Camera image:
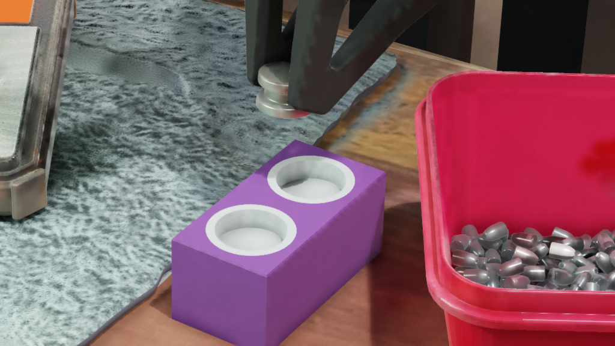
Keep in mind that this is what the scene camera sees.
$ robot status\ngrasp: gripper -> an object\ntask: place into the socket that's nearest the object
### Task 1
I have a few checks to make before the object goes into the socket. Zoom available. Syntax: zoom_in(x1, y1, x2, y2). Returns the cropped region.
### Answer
zoom_in(180, 60, 390, 270)
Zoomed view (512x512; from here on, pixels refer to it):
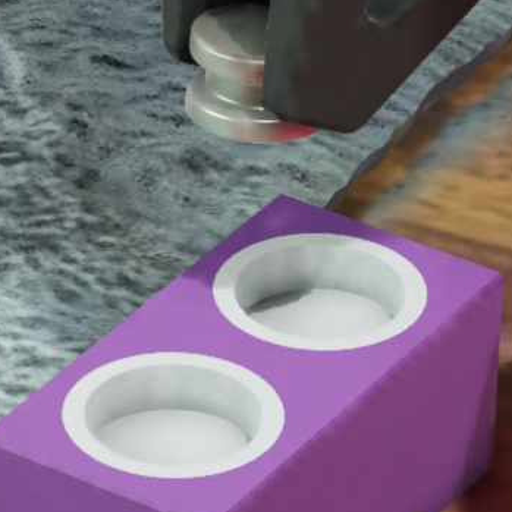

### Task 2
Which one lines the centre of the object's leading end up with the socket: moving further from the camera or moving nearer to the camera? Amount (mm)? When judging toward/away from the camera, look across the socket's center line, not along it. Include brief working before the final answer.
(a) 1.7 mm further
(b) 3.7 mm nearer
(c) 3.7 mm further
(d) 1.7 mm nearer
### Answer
Bottom at [255, 113], socket at [320, 290]
Gap along the axis ≈ 22.3 mm
Pushed straight in, it lands at [251, 271]
Its miss has a component of 16.9 px further from the camera
Scale that way ≈ 4.51 px/mm
Offset = 16.9 / 4.51 = 3.7 mm
So: b

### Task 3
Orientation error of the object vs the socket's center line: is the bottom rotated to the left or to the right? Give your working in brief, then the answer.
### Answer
Bottom at [255, 113]
10 mm back along its center line: [261, 37]
If it were straight, that would be at [257, 40]
The difference has a component of 4.0 px to the right
At about 8.5 px/mm, that's 4.0 / 8.5 = 0.5 mm
Its back end leans asin(0.5 / 10) = 3° that way, so its bottom points to the left
So: left

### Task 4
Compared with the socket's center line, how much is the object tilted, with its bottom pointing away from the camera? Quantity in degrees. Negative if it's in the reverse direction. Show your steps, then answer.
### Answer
If it were straight, the object would be seen about 59° from end-on
It's seen about 64° from end-on
Its back end leans 64 - 59 = 5° further from the camera, so its bottom points nearer to the camera
So: -5
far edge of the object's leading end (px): [256, 83]
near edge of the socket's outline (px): [319, 338]
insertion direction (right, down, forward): [-0.03, 0.84, 0.54]
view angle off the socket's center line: 57°
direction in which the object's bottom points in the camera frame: [-0.08, 0.89, 0.46]
